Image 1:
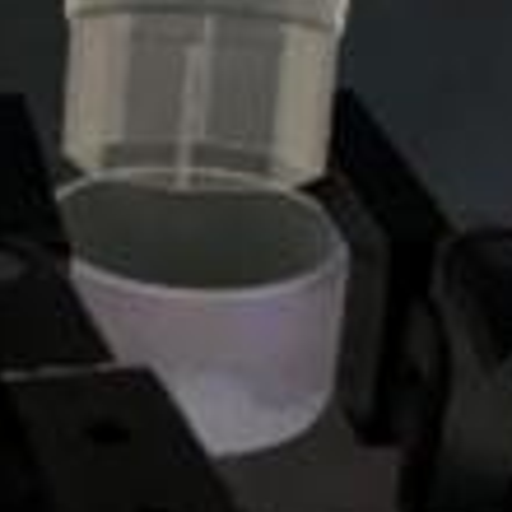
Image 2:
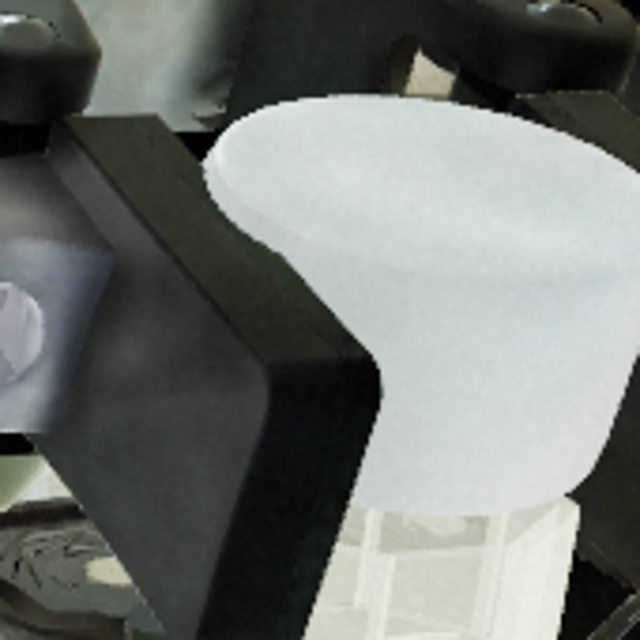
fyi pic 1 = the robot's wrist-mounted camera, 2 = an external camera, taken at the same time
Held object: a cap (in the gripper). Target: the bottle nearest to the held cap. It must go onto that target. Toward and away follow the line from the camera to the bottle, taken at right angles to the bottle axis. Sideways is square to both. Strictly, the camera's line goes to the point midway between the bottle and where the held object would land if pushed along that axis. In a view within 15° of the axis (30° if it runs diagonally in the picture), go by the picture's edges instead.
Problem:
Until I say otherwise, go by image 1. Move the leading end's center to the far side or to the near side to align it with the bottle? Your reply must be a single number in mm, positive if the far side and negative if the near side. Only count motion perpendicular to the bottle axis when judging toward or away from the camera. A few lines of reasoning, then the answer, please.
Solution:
Image 1: leading end at [188, 226], bottle at [191, 163]
Image 2: leading end at [372, 406], bottle at [386, 495]
Let g be the gap along the axis, d the offset away from image 1's camera, and s the offset to the right in image 1
s ≈ 0.3 mm
In image 1 it looks 6.0 mm out along the axis: 0.98 g - 0.2 d = 6.0
In image 2 it looks -1.8 mm across the axis (right is positive): 0.7 d + 0.71 s = -1.8
Solving: g = 5.5 mm, d = -2.9 mm
Final answer: 2.9
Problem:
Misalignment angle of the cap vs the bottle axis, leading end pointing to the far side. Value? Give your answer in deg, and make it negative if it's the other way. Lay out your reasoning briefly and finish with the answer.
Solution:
Leading end at [188, 226]
10 mm back along its center line: [181, 318]
If it were straight, that would be at [180, 325]
The difference has a component of 5.6 px to the far side
At about 3.05 px/mm, that's 5.6 / 3.05 = 1.8 mm
Its back end leans asin(1.8 / 10) = 10° that way, so its leading end points to the near side
Final answer: -10
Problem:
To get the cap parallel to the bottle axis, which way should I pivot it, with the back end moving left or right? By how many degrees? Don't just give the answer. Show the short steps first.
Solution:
Leading end at [188, 226]
10 mm back along its center line: [181, 318]
If it were straight, that would be at [180, 325]
The difference has a component of 0.8 px right
At about 10.34 px/mm, that's 0.8 / 10.34 = 0.1 mm
Its back end leans asin(0.1 / 10) = 1° that way, so its leading end points left
Final answer: left, 1°
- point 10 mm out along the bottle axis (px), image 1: [182, 262]
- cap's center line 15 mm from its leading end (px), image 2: [432, 205]
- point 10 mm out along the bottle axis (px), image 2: [406, 356]
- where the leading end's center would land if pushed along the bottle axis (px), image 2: [361, 482]
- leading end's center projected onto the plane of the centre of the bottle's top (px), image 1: [193, 169]
